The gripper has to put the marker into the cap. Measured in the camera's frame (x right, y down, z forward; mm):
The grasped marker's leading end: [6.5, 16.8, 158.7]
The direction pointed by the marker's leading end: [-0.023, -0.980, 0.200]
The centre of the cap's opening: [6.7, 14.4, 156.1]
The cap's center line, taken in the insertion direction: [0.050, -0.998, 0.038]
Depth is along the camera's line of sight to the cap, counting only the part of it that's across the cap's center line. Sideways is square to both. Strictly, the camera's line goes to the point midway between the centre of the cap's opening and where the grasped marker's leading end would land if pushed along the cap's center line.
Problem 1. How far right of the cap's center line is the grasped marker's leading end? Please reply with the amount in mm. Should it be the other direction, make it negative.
-0.2

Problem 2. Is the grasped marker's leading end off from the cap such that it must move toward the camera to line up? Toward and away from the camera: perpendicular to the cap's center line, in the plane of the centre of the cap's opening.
Yes

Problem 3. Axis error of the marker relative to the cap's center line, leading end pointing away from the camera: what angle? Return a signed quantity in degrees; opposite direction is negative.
9

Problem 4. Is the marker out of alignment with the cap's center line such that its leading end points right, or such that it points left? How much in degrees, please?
Left, 5 deg
